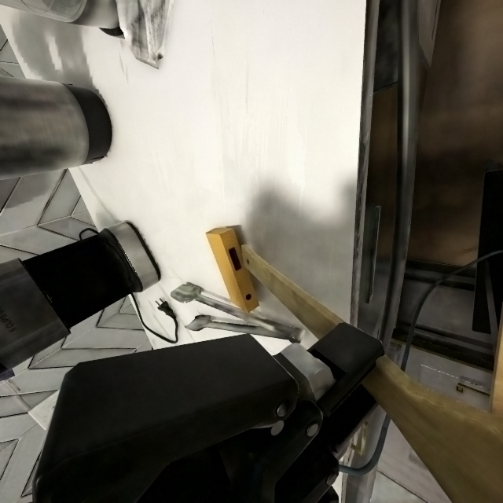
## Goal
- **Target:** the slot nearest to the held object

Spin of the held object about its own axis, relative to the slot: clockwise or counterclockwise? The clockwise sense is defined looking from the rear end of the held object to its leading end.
clockwise
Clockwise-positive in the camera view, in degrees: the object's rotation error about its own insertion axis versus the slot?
9.5°
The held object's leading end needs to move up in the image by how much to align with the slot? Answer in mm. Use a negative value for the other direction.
-7.6
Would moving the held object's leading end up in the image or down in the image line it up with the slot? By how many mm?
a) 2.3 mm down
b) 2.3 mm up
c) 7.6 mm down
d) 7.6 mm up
c
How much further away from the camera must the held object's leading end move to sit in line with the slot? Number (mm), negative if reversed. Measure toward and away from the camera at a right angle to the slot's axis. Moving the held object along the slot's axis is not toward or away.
-3.8
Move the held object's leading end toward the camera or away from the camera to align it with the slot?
toward
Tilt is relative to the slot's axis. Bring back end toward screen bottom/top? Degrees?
Toward screen top, 10.8°
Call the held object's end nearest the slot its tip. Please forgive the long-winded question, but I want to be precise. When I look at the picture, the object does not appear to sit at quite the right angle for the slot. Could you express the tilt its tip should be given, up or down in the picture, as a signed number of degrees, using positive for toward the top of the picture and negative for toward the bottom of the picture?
-10.8°
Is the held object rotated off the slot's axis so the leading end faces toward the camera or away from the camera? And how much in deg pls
away, 9.6°
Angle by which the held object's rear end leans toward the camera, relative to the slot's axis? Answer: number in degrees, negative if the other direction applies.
9.6
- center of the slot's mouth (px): [235, 259]
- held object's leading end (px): [244, 255]
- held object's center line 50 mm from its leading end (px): [261, 269]
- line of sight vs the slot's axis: 29.4°
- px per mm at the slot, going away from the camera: 0.7
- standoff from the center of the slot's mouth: 12.5 mm
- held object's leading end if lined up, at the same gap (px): [240, 260]
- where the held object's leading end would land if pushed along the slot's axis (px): [239, 253]
